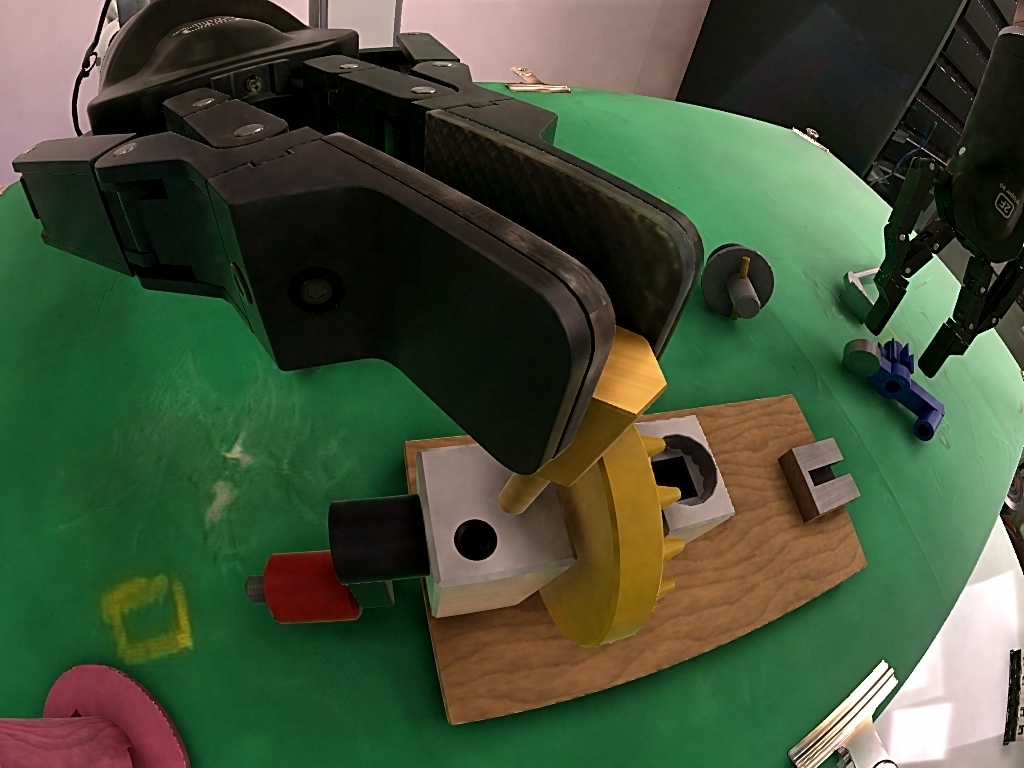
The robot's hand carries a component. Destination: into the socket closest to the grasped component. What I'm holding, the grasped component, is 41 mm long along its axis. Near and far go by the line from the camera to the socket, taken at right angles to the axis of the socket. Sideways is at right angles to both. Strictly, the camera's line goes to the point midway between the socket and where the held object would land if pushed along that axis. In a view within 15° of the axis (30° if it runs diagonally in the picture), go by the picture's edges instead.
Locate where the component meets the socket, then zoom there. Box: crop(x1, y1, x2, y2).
crop(440, 420, 580, 560)
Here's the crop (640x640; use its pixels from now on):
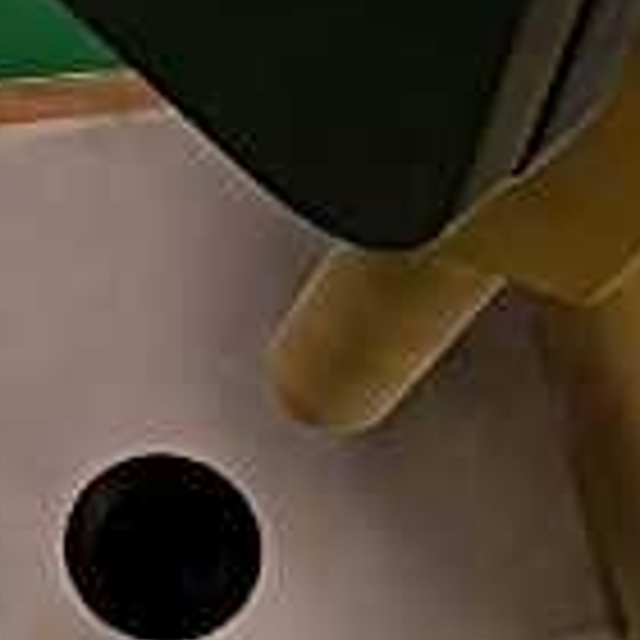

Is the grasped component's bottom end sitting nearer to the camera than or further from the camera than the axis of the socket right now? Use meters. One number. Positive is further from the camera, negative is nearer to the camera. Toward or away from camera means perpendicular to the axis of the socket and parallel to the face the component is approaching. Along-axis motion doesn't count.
0.0057

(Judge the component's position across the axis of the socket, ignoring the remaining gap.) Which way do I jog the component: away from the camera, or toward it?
toward

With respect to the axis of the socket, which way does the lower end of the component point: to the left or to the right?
Left

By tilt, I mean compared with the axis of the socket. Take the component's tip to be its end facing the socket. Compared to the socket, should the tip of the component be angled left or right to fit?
Right.

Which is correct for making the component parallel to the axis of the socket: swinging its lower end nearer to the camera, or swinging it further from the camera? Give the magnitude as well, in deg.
0 degrees

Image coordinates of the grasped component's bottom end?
(330, 374)

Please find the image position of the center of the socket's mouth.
(163, 547)

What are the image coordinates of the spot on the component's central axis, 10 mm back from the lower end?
(402, 281)

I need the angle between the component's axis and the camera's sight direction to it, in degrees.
23 degrees

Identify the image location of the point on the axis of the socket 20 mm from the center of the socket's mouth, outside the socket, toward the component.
(227, 383)

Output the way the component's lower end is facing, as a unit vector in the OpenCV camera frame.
[-0.23, 0.53, 0.82]

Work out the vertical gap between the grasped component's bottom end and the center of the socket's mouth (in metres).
0.0103 m

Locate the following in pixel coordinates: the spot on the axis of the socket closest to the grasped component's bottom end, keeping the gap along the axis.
(192, 473)

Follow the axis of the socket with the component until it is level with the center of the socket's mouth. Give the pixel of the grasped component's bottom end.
(287, 458)
